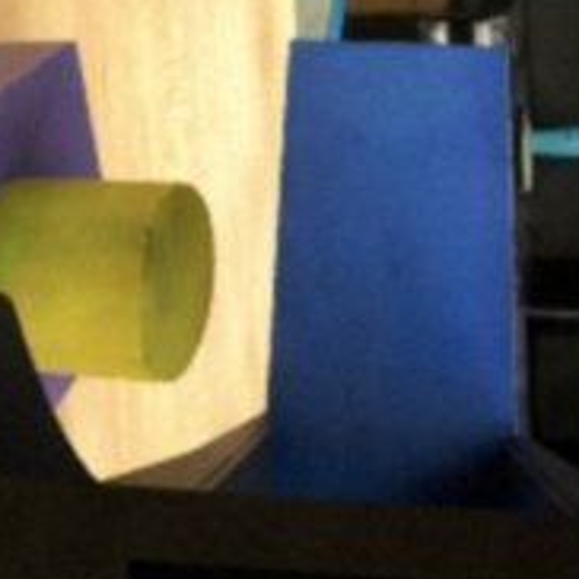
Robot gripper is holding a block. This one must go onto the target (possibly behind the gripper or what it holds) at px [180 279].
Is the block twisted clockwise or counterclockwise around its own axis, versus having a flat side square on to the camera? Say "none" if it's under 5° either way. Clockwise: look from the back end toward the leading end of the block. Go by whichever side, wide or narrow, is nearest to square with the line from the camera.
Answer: none

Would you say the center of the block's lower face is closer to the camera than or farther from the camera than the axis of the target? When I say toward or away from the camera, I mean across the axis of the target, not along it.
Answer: Closer

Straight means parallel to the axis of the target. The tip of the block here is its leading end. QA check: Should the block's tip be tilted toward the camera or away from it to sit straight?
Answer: The tip should be tilted 12° away from the camera.

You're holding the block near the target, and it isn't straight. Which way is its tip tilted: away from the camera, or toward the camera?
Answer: toward
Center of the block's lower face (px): (294, 284)
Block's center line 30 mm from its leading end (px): (453, 292)
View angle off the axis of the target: 66°
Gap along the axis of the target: 25 mm
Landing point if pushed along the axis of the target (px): (171, 277)
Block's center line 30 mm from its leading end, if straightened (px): (452, 293)
